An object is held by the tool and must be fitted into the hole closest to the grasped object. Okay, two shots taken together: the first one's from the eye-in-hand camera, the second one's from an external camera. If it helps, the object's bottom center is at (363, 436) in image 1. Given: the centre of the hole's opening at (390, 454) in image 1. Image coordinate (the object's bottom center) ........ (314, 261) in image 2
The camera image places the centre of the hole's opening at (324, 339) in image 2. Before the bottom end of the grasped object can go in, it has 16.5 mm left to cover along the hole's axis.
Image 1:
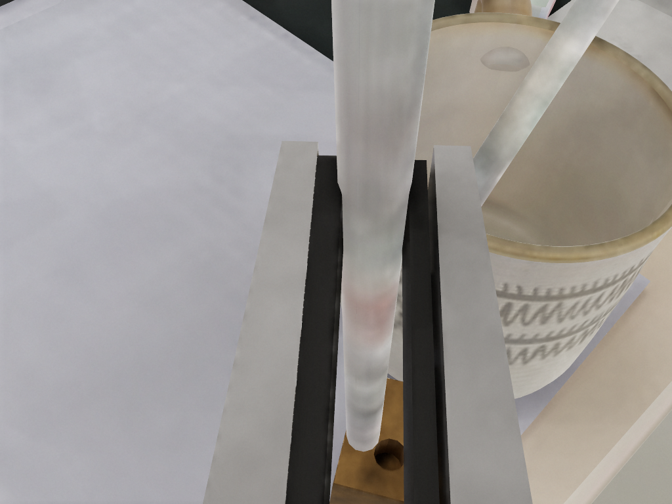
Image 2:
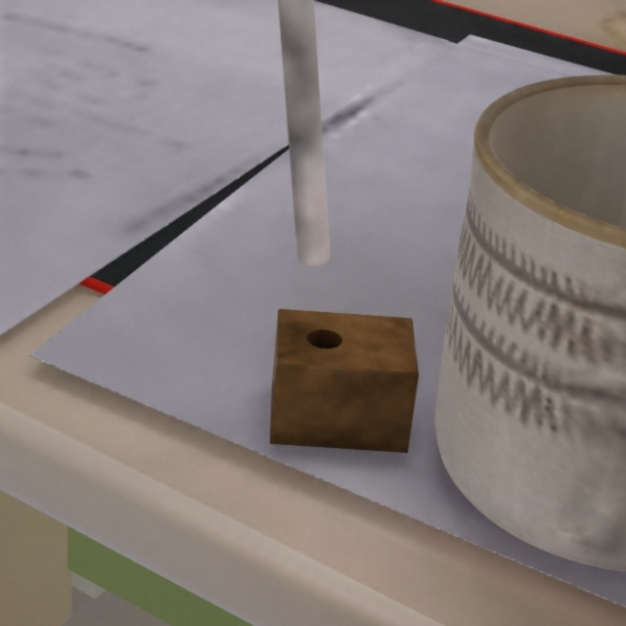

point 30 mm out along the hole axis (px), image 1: (406, 406)
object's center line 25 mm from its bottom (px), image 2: (307, 163)
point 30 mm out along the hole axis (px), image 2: (336, 227)
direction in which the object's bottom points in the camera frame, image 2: [0.06, 0.88, 0.47]
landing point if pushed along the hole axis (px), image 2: (308, 320)
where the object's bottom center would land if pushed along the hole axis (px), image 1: (357, 460)

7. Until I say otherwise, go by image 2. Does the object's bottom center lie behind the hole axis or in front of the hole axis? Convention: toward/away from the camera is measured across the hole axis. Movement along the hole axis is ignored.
behind

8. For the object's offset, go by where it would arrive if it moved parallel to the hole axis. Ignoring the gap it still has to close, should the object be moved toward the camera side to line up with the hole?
Yes

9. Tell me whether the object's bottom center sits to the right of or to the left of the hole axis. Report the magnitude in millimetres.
4.3 mm left

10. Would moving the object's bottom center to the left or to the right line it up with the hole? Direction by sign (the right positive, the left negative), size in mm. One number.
4.3

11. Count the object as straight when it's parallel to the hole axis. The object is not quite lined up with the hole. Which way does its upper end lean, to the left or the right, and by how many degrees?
To the left, 9°

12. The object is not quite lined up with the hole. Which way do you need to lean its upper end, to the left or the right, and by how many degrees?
To the right, 9°

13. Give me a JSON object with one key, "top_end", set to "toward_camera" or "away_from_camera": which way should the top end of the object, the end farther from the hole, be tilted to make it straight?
{"top_end": "toward_camera"}
